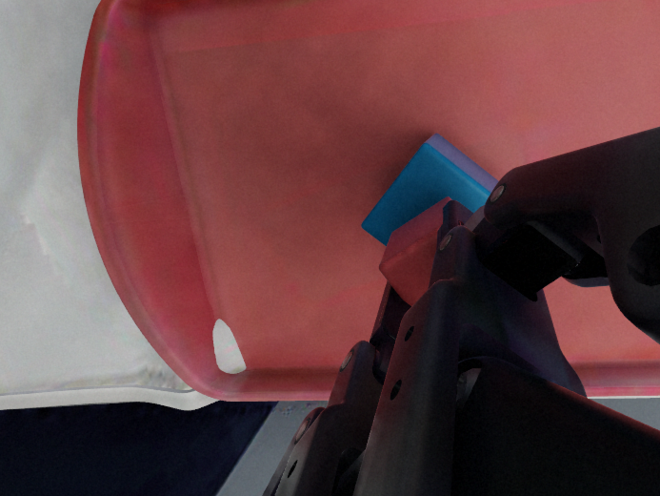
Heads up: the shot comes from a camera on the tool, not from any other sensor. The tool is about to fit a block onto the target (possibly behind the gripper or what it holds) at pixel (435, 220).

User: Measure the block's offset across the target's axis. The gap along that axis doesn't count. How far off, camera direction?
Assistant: 4.5 mm too far from the camera.
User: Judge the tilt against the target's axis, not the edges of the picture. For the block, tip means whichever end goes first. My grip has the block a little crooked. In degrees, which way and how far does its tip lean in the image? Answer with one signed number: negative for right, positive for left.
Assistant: 5°
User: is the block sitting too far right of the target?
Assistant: yes
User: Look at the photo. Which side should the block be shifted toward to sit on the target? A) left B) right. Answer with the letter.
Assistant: A
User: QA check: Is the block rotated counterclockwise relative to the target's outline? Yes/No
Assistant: No
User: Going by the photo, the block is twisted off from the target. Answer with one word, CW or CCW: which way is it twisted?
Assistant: CW
